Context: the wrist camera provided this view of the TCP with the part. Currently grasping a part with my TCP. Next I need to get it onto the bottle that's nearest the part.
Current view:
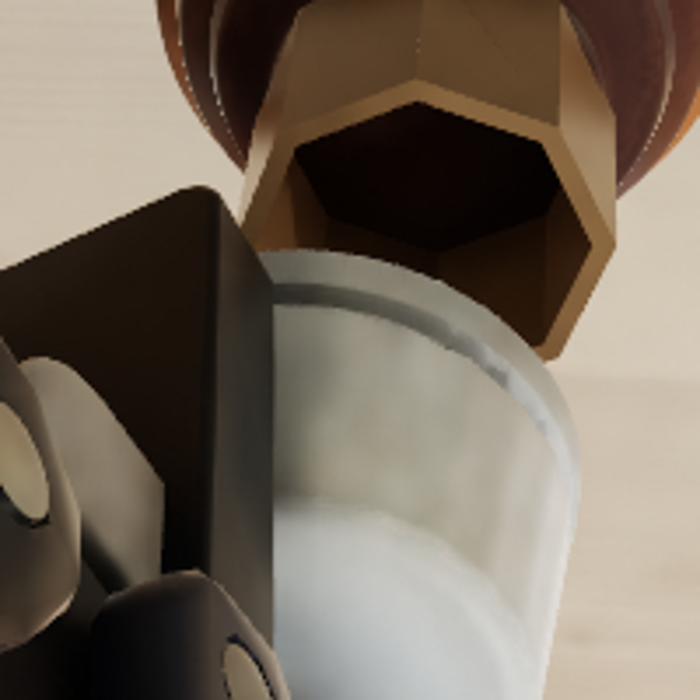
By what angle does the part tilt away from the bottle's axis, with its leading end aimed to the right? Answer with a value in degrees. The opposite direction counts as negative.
3.2

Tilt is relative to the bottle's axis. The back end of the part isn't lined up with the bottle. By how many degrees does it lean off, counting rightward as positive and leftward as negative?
-3.2°

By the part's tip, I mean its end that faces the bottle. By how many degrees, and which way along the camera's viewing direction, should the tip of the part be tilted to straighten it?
3.5° away from the camera

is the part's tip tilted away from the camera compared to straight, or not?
no

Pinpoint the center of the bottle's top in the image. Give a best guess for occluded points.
[421, 247]

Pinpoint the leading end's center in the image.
[322, 453]

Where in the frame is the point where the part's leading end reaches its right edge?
[579, 490]

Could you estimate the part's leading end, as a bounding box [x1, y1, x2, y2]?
[70, 247, 582, 637]

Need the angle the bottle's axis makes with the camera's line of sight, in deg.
33.2°

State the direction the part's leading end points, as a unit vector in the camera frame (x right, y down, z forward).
[0.17, -0.65, 0.74]

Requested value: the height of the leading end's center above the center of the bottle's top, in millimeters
22 mm

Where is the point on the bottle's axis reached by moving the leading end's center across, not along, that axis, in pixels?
[403, 457]

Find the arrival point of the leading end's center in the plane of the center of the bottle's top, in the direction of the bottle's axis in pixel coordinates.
[348, 244]

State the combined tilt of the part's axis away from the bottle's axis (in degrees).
4.7°
